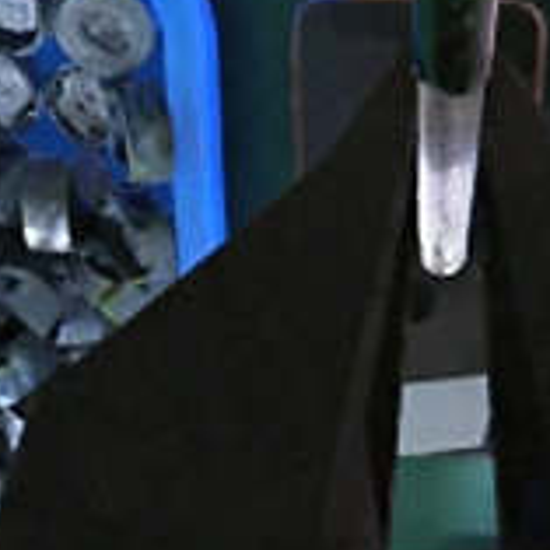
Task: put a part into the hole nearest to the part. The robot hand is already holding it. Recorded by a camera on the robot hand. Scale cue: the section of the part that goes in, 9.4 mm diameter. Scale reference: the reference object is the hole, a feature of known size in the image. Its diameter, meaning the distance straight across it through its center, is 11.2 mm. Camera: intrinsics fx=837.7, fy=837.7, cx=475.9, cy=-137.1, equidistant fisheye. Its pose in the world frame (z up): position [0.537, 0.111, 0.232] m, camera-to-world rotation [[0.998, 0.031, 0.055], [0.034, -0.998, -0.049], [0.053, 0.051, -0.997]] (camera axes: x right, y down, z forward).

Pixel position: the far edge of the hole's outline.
x=412, y=279
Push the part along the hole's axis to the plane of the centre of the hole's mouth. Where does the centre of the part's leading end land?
x=441, y=279
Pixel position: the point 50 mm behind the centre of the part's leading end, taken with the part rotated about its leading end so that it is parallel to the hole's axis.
x=450, y=111
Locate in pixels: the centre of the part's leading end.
x=442, y=256
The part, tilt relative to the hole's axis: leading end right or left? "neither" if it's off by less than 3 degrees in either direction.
neither
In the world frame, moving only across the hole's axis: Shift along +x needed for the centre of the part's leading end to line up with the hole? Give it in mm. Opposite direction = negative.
-6.3
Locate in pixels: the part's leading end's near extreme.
x=442, y=276
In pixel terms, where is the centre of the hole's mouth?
x=411, y=301
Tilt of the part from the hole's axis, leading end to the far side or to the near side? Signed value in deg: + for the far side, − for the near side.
11.5
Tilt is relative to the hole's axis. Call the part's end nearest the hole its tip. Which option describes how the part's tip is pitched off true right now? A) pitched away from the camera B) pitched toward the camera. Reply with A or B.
A
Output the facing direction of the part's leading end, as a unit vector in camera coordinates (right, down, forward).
[-0.05, 0.69, 0.72]
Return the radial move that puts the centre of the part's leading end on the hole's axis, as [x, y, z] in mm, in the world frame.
[-6.3, -3.0, 4.7]
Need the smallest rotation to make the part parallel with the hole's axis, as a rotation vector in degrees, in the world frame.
[-11, 0, 0]
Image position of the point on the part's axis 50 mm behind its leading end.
x=448, y=164
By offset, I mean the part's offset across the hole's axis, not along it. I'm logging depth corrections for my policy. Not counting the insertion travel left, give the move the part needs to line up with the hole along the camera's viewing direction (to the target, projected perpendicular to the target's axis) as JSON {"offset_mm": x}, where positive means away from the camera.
{"offset_mm": -5.7}
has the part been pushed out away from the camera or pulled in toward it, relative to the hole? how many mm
pushed out away from the camera, 5.7 mm
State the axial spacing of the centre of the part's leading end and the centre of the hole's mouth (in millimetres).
11.2 mm
